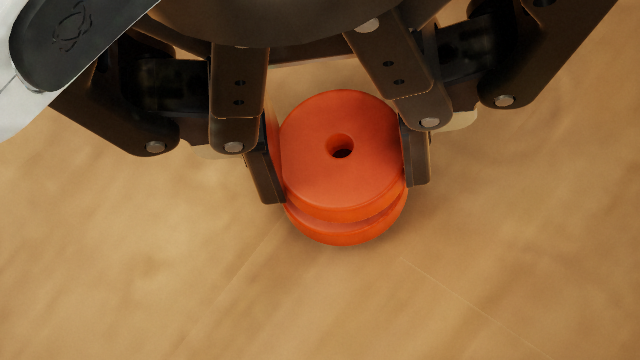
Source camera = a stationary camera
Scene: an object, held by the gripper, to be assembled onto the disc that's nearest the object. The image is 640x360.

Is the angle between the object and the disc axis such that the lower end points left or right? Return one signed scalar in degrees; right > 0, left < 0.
-1

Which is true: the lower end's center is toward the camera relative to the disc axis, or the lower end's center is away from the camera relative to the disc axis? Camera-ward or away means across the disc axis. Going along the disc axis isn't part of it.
Away

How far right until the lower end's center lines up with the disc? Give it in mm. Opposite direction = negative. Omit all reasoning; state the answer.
-1.6

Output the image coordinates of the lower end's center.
[344, 163]

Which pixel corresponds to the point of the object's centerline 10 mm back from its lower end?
[340, 148]

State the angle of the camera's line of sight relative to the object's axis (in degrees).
25°

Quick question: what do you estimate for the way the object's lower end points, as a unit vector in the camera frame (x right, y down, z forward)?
[0.11, 0.40, 0.91]

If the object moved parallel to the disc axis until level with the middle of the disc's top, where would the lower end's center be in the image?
[344, 166]
